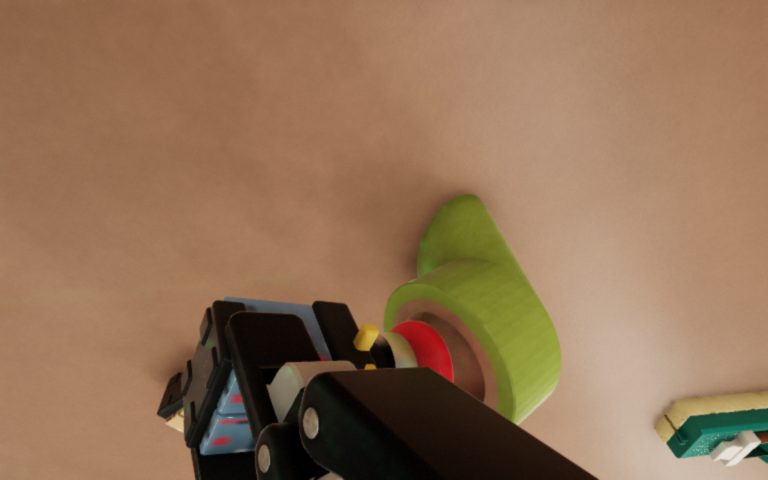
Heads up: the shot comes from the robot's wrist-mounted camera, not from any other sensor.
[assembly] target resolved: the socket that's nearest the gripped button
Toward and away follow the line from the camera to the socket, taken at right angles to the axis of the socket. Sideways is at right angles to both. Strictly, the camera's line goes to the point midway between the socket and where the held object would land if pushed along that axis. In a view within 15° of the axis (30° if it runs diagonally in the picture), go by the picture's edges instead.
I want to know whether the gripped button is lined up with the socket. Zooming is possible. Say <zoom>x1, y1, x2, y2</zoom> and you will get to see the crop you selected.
<zoom>120, 50, 550, 480</zoom>
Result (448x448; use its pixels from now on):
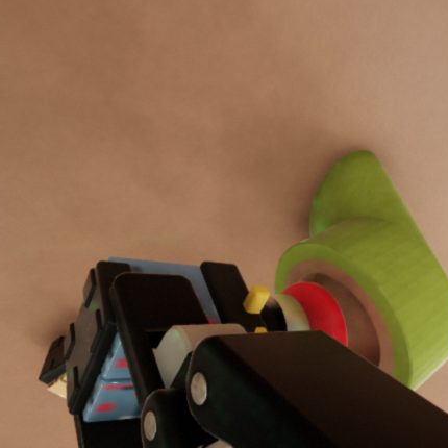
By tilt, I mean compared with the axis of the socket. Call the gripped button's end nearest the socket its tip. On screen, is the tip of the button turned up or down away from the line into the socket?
down
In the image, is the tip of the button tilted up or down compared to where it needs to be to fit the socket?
down
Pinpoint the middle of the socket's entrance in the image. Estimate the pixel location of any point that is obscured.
(332, 327)
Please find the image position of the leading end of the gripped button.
(314, 338)
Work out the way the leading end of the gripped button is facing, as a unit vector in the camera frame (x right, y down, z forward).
[0.82, 0.17, 0.55]
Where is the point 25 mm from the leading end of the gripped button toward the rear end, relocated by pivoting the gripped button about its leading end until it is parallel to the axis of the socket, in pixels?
(261, 373)
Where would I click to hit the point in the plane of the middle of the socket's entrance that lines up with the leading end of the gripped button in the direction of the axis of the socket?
(331, 327)
